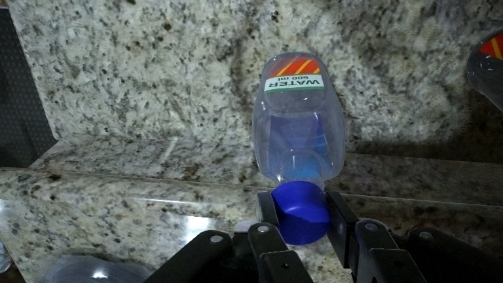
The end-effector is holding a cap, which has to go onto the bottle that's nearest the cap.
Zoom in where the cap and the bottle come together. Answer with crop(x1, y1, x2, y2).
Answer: crop(230, 120, 350, 240)
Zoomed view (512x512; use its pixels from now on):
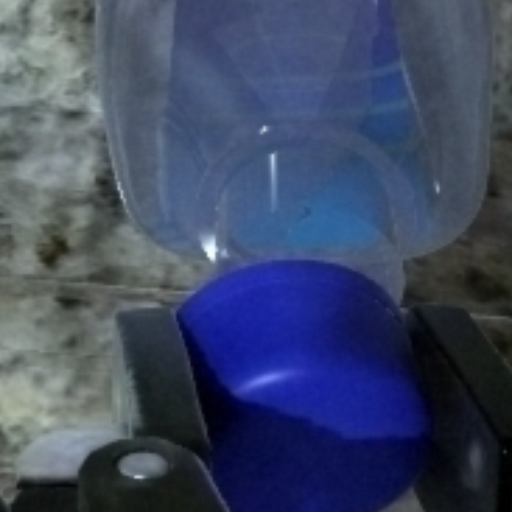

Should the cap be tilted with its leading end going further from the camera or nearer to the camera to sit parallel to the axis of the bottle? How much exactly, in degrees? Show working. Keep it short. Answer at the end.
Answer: Leading end at (282, 349)
10 mm back along its center line: (294, 409)
If it were straight, that would be at (284, 406)
The difference has a component of 3.5 px further from the camera
At about 6.14 px/mm, that's 3.5 / 6.14 = 0.6 mm
Its back end leans asin(0.6 / 10) = 3° that way, so its leading end points nearer to the camera
Answer: Further, 3°

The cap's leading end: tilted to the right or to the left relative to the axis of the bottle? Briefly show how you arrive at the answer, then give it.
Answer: Leading end at (282, 349)
10 mm back along its center line: (294, 409)
If it were straight, that would be at (284, 406)
The difference has a component of 10.2 px to the right
At about 8.45 px/mm, that's 10.2 / 8.45 = 1.2 mm
Its back end leans asin(1.2 / 10) = 7° that way, so its leading end points to the left
Answer: Left

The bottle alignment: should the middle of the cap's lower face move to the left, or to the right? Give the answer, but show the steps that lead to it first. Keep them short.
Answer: Leading end at (282, 349), bottle at (308, 283)
Gap along the axis ≈ 15.2 mm
Pushed straight on, it lands at (279, 272)
Its miss has a component of 28.4 px to the left
Scale that way ≈ 7.47 px/mm
Offset = 28.4 / 7.47 = 3.8 mm
Answer: Right

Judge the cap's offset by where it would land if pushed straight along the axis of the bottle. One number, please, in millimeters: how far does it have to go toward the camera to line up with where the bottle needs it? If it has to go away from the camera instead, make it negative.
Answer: -1.9 mm

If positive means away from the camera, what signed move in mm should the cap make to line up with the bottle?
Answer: +1.9 mm
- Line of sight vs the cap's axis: 46°
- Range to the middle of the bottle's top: 18.7 cm
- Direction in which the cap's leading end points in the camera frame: [-0.03, -0.56, 0.83]
